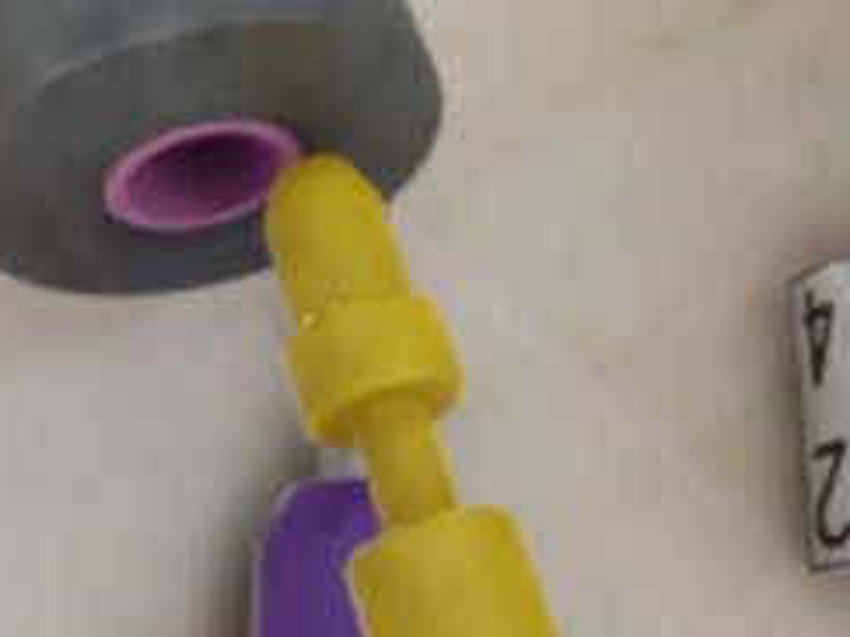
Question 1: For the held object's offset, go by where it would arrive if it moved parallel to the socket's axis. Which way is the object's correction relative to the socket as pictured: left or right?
Left

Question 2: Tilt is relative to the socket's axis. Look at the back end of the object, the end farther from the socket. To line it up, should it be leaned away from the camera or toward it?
Away

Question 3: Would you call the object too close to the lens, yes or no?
Yes
